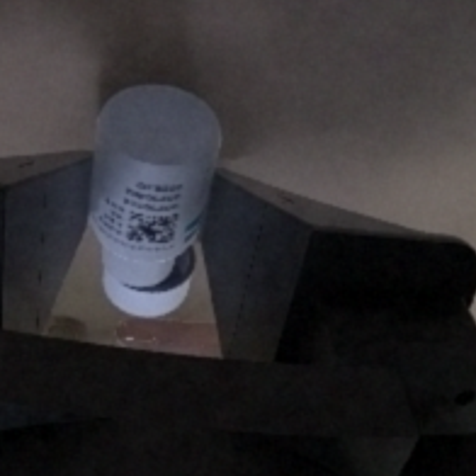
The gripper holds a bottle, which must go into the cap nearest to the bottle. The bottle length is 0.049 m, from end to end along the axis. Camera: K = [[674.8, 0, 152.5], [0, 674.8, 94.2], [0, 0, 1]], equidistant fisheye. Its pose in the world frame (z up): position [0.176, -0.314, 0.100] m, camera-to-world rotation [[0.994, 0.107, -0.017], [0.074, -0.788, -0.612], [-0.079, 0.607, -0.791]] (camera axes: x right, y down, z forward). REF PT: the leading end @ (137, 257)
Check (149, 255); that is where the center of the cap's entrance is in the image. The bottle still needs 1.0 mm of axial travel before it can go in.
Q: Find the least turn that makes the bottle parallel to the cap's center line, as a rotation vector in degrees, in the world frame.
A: [-1, 0, 1]
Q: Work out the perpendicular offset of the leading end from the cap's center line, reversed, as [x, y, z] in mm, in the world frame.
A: [3.1, -0.1, -2.0]
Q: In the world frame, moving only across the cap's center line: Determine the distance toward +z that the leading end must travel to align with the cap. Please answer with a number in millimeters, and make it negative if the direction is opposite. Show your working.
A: Move to the right ≈ 3.0 mm, along [1.00, -0.02, 0.02]
Move away from the viewer ≈ 2.1 mm, along [0.02, 0.00, -1.00]
z: 3.0 × 0.02 + 2.1 × -1.0 = -2.0 mm
Answer: -2.0
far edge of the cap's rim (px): (153, 225)
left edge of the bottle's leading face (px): (102, 251)
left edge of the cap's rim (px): (110, 249)
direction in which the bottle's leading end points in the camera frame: [-0.12, 0.77, 0.63]
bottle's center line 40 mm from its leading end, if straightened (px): (152, 145)
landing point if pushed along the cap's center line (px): (137, 259)
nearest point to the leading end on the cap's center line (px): (150, 252)
